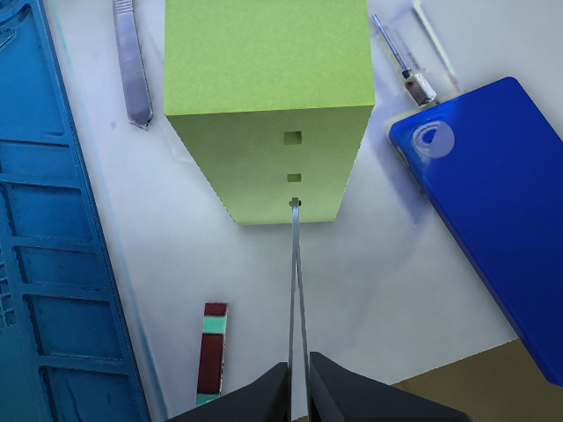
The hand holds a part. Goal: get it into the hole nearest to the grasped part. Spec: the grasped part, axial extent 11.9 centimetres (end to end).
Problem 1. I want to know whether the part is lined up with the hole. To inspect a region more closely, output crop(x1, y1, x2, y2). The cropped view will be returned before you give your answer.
crop(200, 130, 370, 300)
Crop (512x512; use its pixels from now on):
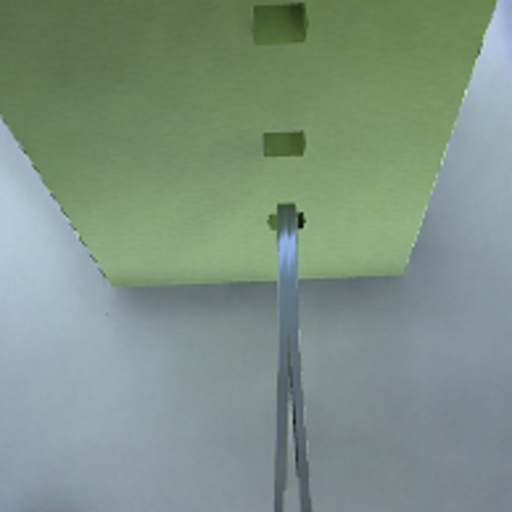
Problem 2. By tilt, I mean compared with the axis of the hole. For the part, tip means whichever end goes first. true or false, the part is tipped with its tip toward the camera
false
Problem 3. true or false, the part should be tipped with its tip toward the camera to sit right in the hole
true
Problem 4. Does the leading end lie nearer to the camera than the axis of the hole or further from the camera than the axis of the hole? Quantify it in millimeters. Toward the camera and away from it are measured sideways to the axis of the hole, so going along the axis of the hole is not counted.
Nearer, 1.8 mm
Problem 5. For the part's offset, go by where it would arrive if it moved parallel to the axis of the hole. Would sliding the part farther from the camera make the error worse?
No
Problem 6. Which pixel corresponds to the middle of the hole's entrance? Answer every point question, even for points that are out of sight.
x=283, y=144
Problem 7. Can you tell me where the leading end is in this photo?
x=286, y=207
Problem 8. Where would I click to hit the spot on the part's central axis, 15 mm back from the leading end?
x=289, y=334
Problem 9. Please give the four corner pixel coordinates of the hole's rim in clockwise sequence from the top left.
x=259, y=133, x=306, y=130, x=306, y=155, x=261, y=157
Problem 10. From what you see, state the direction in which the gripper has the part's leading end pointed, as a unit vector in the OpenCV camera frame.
[-0.01, -0.94, 0.35]
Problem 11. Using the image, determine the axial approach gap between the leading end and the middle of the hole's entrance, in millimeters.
8.0 mm
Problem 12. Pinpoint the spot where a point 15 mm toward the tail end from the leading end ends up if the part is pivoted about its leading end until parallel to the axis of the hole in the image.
x=292, y=338
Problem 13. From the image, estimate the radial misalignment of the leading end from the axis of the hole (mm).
1.8 mm
